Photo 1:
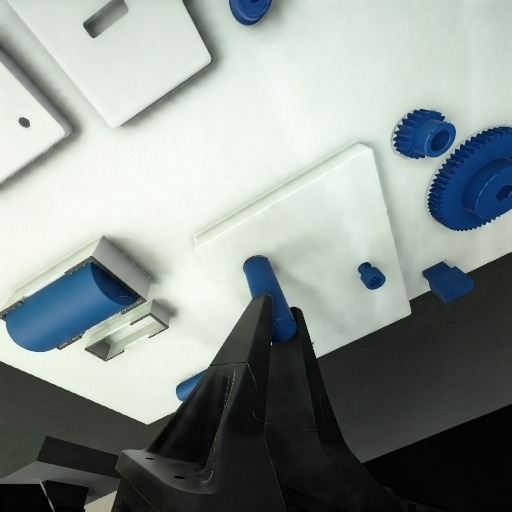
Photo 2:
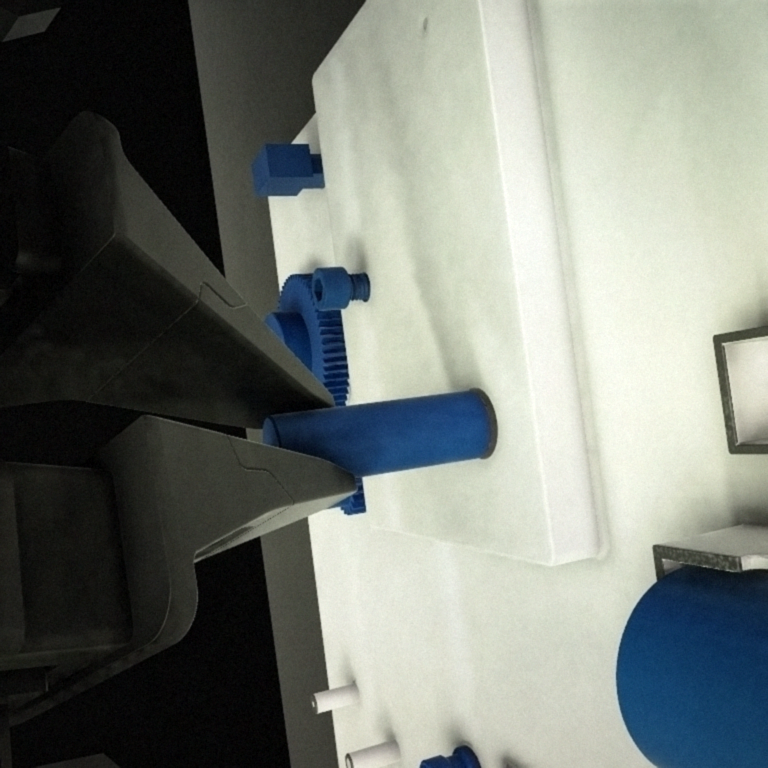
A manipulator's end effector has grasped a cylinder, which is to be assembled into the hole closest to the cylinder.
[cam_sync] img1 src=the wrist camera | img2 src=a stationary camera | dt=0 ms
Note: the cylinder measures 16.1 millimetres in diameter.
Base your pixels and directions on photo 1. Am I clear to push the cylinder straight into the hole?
Yes. It's lined up and straight, so slide it straight in.
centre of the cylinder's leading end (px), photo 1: [257, 267]
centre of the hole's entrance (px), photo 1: [257, 266]
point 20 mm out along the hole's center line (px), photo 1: [263, 289]
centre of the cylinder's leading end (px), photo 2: [475, 424]
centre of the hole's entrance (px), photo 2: [478, 423]
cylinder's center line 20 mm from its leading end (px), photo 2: [397, 435]
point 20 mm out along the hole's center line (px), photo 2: [401, 434]
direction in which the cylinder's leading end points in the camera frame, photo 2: [0.93, -0.11, 0.36]
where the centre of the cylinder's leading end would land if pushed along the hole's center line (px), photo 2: [477, 423]
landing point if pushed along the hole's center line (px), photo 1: [257, 266]

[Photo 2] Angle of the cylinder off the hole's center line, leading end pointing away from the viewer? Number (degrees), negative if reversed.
-2

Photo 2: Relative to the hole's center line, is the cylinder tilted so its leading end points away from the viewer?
no
